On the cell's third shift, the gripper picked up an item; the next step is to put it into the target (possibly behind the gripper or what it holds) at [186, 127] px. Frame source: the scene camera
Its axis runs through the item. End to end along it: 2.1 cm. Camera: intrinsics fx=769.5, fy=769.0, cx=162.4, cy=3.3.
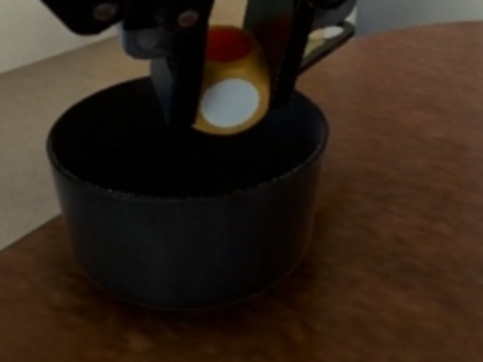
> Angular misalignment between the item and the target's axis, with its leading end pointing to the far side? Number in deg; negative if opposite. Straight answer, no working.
+14

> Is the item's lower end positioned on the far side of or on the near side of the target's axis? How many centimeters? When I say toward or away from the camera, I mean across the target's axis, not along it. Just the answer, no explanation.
Near side, 1.85 cm

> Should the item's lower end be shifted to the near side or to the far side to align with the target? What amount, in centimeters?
Far side, 1.85 cm

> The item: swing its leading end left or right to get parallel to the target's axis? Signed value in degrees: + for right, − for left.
+2

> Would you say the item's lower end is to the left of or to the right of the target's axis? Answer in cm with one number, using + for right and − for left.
+0.96

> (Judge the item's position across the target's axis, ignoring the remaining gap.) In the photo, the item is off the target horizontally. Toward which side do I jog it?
The left side
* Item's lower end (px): (220, 110)
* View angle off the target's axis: 63°
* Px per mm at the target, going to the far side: 1.5
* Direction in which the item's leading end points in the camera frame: [0.01, 0.85, 0.52]
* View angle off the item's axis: 51°
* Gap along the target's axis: 1.42 cm
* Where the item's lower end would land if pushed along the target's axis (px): (220, 157)
